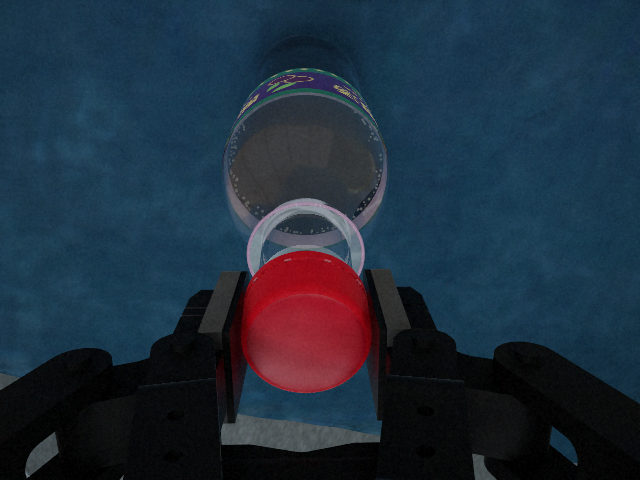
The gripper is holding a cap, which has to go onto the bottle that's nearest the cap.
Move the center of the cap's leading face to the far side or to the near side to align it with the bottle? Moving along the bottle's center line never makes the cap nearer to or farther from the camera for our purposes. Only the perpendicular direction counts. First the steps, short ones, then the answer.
Leading end at (305, 304), bottle at (306, 287)
Gap along the axis ≈ 5.3 mm
Pushed straight on, it lands at (305, 293)
Its miss has a component of 6.1 px to the far side
Scale that way ≈ 3.33 px/mm
Offset = 6.1 / 3.33 = 1.8 mm
=> Near side
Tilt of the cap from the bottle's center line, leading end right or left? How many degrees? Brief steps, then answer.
Leading end at (305, 304)
10 mm back along its center line: (306, 327)
If it were straight, that would be at (305, 328)
The difference has a component of 0.5 px right
At about 4.26 px/mm, that's 0.5 / 4.26 = 0.1 mm
Its back end leans asin(0.1 / 10) = 1° that way, so its leading end points left
=> 1 degree left
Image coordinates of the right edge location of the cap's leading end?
(366, 304)
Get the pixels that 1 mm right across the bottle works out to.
3.9
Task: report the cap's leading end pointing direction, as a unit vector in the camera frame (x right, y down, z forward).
[-0.03, -0.44, 0.90]
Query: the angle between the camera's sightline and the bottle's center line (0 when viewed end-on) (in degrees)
31
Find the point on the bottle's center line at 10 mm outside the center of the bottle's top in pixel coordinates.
(305, 309)
